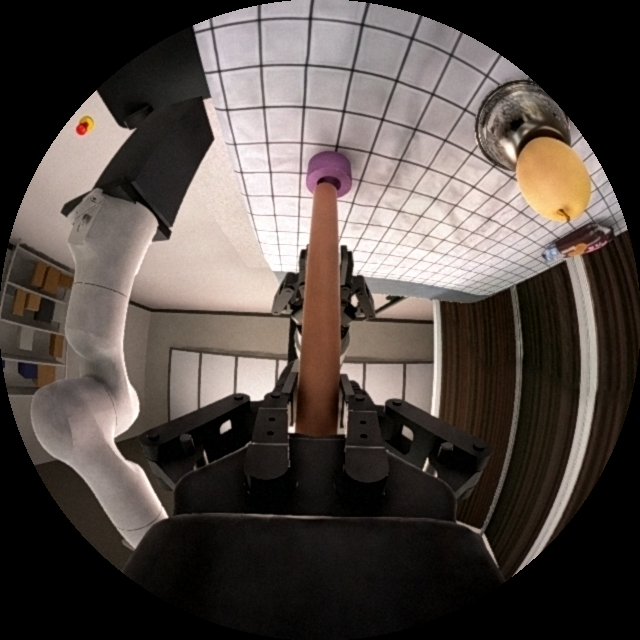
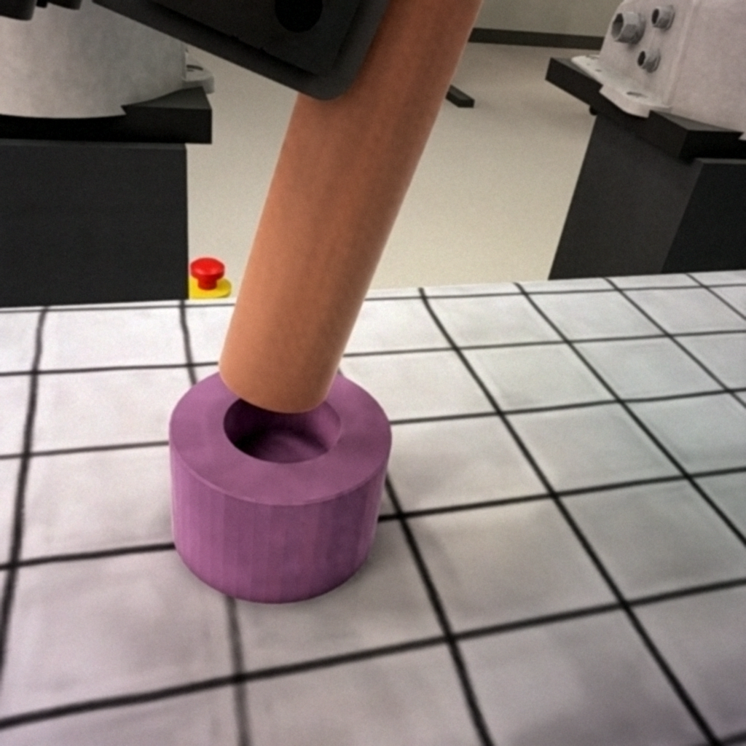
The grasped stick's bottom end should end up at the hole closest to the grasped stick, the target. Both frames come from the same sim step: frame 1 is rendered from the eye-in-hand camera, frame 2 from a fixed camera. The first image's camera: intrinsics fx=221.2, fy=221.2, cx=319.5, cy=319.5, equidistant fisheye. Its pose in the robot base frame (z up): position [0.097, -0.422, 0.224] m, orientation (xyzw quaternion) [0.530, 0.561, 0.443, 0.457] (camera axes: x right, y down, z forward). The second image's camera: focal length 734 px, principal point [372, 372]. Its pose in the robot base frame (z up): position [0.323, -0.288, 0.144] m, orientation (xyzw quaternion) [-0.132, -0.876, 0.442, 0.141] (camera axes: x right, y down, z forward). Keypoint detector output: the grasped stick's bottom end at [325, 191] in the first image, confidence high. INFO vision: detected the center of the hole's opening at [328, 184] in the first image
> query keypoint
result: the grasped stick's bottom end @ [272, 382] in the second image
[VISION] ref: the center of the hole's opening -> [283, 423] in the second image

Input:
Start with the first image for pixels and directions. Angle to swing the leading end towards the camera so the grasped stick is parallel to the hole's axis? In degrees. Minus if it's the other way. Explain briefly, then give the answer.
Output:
If it were straight, the grasped stick would be seen about 46° from end-on
It's seen about 32° from end-on
Its rear end leans 46 - 32 = 14° towards the camera, so its leading end points away from the camera
Answer: 14
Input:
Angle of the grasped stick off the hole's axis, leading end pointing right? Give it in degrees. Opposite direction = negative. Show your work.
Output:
Leading end at [325, 191]
50 mm back along its center line: [324, 218]
If it were straight, that would be at [323, 226]
The difference has a component of 0.3 px right
At about 1.02 px/mm, that's 0.3 / 1.02 = 0.3 mm
Its rear end leans asin(0.3 / 50) = 0° that way
Answer: 0
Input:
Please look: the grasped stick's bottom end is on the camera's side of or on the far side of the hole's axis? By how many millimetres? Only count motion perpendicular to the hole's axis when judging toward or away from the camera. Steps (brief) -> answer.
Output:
The first image: leading end at [325, 191], hole at [328, 184]
The second image: leading end at [272, 382], hole at [283, 423]
Let g be the gap along the axis, d the offset away from the first image's camera, and s the offset to the right in the first image
s ≈ -3.8 mm
In the first image it looks 8.1 mm out along the axis: 0.69 g + 0.72 d + 0.01 s = 8.1
In the second image it looks 9.3 mm out along the axis: 0.77 g - 0.21 d - 0.6 s = 9.3
Solving: g = 9.7 mm, d = 2.0 mm
Answer: far side, 2.0 mm
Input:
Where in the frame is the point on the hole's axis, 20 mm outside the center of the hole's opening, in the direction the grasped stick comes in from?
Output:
[328, 196]
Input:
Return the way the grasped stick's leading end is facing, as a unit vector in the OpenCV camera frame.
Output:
[0.04, -0.91, 0.41]
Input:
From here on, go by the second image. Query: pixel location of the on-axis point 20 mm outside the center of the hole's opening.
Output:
[288, 353]
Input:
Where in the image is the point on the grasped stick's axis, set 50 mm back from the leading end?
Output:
[341, 179]
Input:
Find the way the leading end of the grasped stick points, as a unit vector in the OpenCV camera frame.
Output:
[-0.34, 0.81, 0.47]
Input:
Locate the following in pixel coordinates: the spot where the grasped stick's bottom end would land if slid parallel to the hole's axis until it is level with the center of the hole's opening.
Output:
[270, 414]
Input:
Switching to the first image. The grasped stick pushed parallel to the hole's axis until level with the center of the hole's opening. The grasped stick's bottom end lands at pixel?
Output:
[325, 185]
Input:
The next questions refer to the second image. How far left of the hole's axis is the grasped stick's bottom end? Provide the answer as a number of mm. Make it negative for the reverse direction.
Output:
3.2
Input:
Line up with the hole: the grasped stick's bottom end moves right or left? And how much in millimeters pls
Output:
right, 3.2 mm
